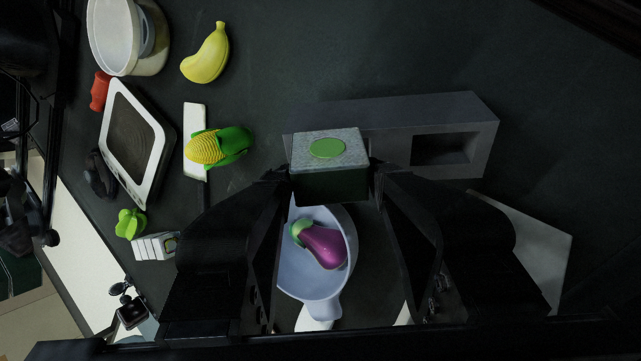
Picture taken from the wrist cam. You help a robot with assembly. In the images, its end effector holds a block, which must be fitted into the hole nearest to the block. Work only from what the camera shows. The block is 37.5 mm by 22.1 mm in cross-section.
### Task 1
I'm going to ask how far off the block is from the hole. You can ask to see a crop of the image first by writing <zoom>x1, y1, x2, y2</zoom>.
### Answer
<zoom>220, 60, 390, 230</zoom>
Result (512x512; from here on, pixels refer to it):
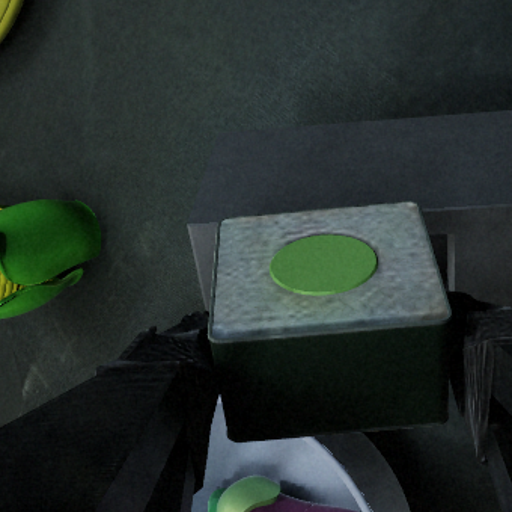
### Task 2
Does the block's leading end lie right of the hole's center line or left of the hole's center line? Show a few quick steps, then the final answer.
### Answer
Leading end at (321, 257), hole at (363, 286)
Gap along the axis ≈ 16.8 mm
Pushed straight in, it lands at (325, 215)
Its miss has a component of 41.9 px left
Scale that way ≈ 4.66 px/mm
Offset = 41.9 / 4.66 = 9.0 mm
=> left
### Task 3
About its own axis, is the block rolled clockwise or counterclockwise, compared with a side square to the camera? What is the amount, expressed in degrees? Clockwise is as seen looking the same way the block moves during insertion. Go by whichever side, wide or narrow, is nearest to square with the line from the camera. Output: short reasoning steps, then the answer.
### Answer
Across its leading end, its midline runs from (226, 266) to (417, 249)
Square to the camera, that would run from (226, 267) to (417, 247)
So it's rolled about 1° clockwise
=> clockwise, 1°
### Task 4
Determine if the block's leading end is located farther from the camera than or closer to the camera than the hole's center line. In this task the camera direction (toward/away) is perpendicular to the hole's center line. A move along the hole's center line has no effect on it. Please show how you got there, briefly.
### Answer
Leading end at (321, 257), hole at (363, 286)
Gap along the axis ≈ 16.8 mm
Pushed straight in, it lands at (325, 215)
Its miss has a component of 68.9 px closer to the camera
Scale that way ≈ 4.03 px/mm
Offset = 68.9 / 4.03 = 17.1 mm
=> closer
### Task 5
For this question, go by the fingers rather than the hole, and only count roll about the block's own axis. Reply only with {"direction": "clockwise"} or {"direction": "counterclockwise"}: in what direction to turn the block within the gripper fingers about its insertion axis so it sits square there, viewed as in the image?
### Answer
{"direction": "clockwise"}
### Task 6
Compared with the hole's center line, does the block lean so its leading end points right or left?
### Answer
left
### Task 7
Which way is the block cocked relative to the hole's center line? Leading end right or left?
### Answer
left
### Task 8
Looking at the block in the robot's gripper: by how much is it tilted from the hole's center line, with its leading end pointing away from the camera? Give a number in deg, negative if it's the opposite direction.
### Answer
0
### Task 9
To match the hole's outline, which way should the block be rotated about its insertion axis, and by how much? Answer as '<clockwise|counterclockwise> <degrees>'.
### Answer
counterclockwise 2
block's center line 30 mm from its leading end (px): (331, 354)
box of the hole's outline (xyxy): [268, 232, 454, 333]
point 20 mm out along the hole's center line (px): (362, 340)
